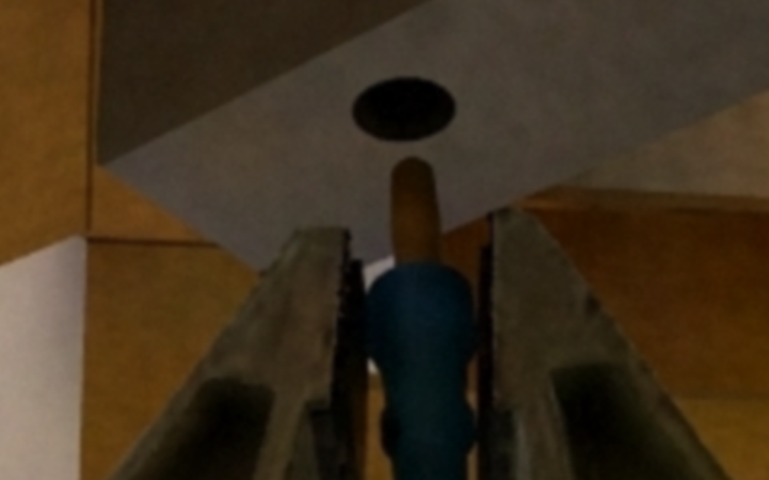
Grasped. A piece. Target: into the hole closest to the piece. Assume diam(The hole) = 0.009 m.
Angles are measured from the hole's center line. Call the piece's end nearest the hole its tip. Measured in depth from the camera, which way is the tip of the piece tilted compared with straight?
Away from the camera
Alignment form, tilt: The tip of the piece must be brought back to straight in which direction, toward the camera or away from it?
The tip must be brought back 10° toward the camera.
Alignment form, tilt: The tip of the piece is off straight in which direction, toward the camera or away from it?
The tip is off straight by 10° away from the camera.
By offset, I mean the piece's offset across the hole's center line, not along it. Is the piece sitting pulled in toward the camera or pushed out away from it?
Pulled in toward the camera, 1.8 mm.
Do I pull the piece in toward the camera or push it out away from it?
Push it out away from the camera, 1.8 mm.
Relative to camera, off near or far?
Near
